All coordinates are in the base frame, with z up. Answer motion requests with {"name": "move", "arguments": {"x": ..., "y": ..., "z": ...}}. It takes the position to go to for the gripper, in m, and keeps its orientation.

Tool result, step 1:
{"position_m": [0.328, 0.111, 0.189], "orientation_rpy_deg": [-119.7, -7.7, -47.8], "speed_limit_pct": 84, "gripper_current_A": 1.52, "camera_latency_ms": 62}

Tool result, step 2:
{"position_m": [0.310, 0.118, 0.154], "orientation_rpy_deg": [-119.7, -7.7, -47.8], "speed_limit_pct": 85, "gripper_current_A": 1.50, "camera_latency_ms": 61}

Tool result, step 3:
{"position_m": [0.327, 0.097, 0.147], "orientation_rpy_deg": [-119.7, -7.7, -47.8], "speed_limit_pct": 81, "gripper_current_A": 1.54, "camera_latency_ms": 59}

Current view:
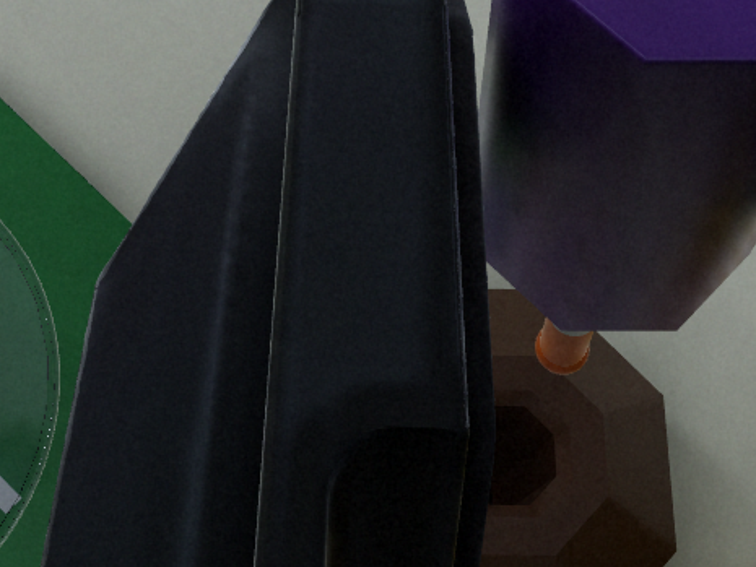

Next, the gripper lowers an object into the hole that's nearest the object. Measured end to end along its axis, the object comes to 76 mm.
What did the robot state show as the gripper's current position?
[0.327, 0.097, 0.147]

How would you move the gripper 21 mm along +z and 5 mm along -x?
{"name": "move", "arguments": {"x": 0.322, "y": 0.097, "z": 0.168}}
